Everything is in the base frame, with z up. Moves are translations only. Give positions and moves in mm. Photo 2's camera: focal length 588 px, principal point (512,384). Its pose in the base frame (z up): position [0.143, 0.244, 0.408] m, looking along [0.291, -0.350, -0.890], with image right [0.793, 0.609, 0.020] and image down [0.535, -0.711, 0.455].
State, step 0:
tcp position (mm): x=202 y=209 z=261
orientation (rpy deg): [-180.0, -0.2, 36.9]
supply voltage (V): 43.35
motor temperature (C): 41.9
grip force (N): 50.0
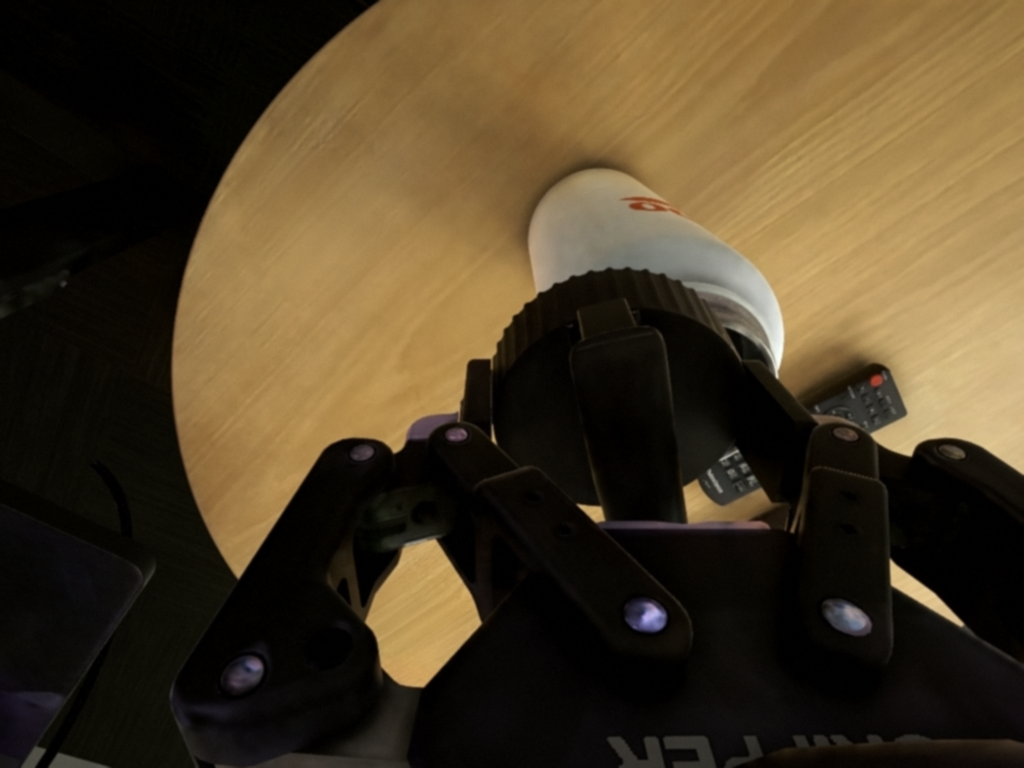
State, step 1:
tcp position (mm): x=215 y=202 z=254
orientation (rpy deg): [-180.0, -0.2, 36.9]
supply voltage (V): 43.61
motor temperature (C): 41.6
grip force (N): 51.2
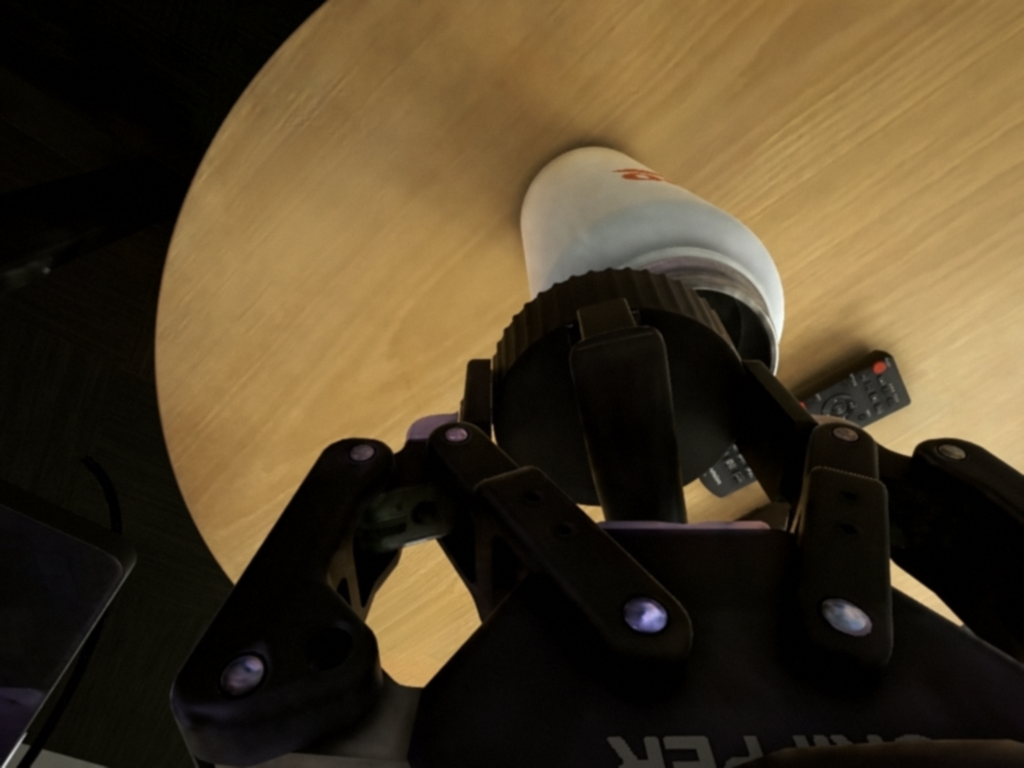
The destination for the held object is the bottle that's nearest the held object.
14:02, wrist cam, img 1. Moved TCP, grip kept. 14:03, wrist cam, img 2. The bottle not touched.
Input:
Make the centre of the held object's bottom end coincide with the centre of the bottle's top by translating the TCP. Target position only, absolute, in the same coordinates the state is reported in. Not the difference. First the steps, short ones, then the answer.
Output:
Now at x=215 y=202 z=254
Move by x=24 y=13 z=-10
x: 215 + 24 = 239
y: 202 + 13 = 215
z: 254 - 10 = 244
So: x=239 y=215 z=244
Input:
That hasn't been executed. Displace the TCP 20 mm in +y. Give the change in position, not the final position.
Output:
x=0 y=20 z=0
